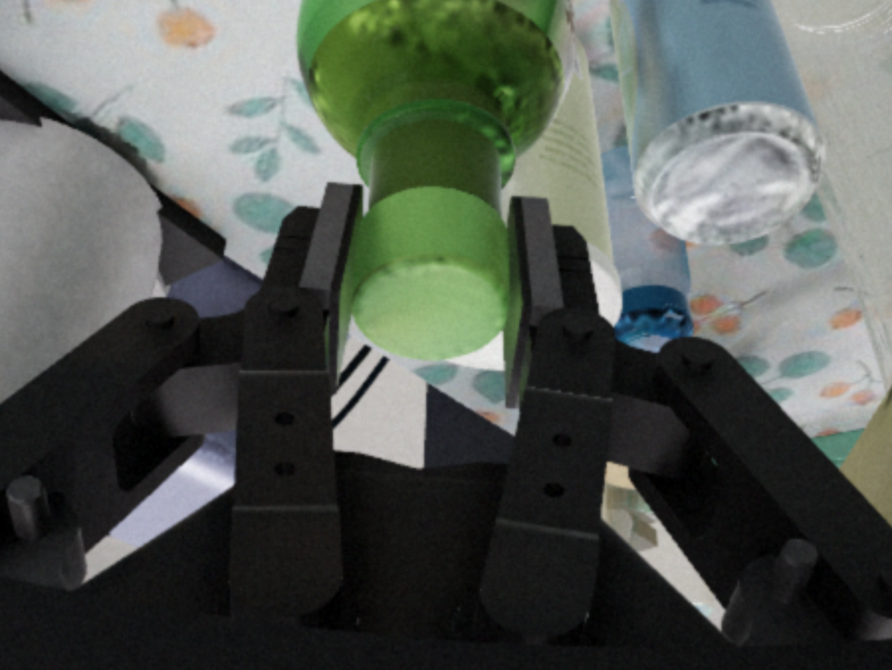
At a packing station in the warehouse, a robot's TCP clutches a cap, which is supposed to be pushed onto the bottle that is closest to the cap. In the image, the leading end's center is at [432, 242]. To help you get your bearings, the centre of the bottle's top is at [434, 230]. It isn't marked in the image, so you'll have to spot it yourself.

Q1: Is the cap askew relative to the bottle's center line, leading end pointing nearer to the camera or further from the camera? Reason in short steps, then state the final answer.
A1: If it were straight, the cap would be seen about 52° from end-on
It's seen about 45° from end-on
Its back end leans 52 - 45 = 7° nearer to the camera, so its leading end points further from the camera
=> further
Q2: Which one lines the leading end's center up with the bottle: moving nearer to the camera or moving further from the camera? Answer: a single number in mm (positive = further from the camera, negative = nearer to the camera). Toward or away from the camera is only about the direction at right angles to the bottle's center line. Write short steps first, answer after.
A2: Leading end at [432, 242], bottle at [434, 230]
Gap along the axis ≈ 2.6 mm
Pushed straight on, it lands at [432, 232]
Its miss has a component of 1.6 px further from the camera
Scale that way ≈ 3.22 px/mm
Offset = 1.6 / 3.22 = 0.5 mm
=> -0.5
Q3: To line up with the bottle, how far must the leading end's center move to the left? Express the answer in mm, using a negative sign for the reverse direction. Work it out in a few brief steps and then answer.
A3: Leading end at [432, 242], bottle at [434, 230]
Gap along the axis ≈ 2.6 mm
Pushed straight on, it lands at [432, 232]
Its miss has a component of 1.8 px to the left
Scale that way ≈ 5.21 px/mm
Offset = 1.8 / 5.21 = 0.3 mm
=> -0.3
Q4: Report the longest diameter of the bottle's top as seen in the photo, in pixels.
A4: 136 px
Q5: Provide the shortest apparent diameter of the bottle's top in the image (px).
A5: 84 px
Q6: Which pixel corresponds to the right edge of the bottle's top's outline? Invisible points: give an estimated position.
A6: [502, 231]
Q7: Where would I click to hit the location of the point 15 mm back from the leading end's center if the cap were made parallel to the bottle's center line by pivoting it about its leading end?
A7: [430, 308]
